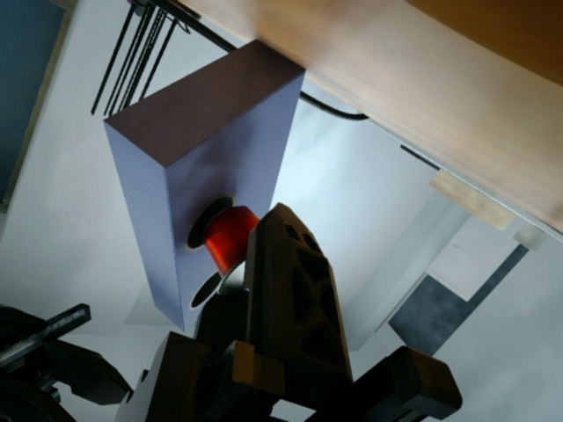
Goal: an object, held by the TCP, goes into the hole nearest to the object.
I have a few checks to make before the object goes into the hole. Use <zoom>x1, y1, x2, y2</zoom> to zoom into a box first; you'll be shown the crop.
<zoom>160, 130, 300, 270</zoom>
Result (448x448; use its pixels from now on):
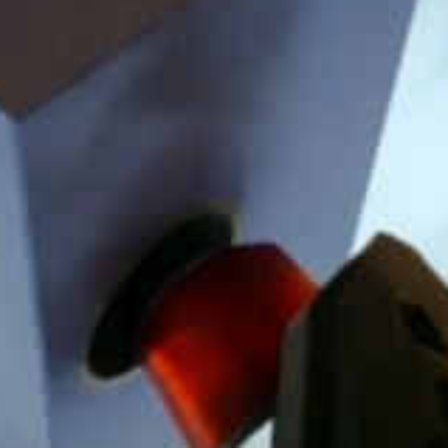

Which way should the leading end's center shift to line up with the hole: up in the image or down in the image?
Down

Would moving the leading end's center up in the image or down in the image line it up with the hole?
Down

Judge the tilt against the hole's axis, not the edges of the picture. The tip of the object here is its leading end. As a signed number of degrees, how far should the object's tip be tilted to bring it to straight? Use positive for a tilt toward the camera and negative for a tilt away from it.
+4.9°

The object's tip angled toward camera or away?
away

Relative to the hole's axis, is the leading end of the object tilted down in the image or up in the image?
Up
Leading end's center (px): (192, 281)
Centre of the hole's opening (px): (163, 295)
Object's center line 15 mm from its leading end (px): (257, 365)
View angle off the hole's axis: 69.0°
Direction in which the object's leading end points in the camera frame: [-0.61, -0.72, 0.34]
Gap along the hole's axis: 1.8 mm
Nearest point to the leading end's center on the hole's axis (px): (173, 303)
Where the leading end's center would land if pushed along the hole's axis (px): (183, 273)
